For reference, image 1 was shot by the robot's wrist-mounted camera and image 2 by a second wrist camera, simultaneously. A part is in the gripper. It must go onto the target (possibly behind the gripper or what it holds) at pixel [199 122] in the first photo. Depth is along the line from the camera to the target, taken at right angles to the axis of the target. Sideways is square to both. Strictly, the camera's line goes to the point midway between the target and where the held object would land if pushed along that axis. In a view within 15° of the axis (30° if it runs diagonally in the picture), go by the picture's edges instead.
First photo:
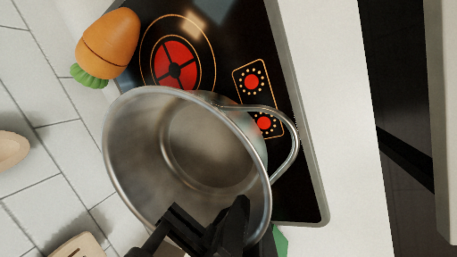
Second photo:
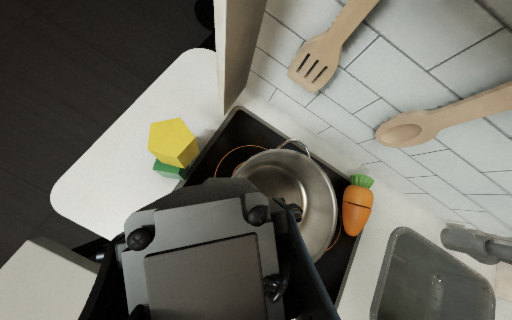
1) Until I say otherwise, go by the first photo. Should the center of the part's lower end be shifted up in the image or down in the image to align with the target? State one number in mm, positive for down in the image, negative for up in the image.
-27.0
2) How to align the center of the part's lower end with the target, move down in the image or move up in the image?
up
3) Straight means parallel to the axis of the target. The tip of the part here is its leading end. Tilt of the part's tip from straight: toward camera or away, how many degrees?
Away, 2°
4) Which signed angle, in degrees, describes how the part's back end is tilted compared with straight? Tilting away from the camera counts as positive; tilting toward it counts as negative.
-2°
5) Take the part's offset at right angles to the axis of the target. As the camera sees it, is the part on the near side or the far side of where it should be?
the near side
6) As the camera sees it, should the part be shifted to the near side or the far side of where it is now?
the far side
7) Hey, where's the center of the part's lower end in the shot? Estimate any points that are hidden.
(208, 149)
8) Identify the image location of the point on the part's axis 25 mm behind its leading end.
(194, 163)
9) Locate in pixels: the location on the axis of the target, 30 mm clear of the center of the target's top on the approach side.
(181, 132)
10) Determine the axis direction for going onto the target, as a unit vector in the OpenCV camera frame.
[0.35, -0.33, 0.88]
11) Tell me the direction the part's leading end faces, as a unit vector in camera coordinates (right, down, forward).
[0.32, -0.32, 0.89]
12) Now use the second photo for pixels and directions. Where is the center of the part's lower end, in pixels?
(269, 202)
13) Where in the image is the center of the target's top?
(283, 203)
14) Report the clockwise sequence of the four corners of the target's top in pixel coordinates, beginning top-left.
(239, 107), (370, 195), (332, 311), (161, 215)
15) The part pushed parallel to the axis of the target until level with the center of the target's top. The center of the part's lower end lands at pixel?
(265, 201)
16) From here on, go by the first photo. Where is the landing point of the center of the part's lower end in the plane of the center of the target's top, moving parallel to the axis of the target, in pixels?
(216, 141)
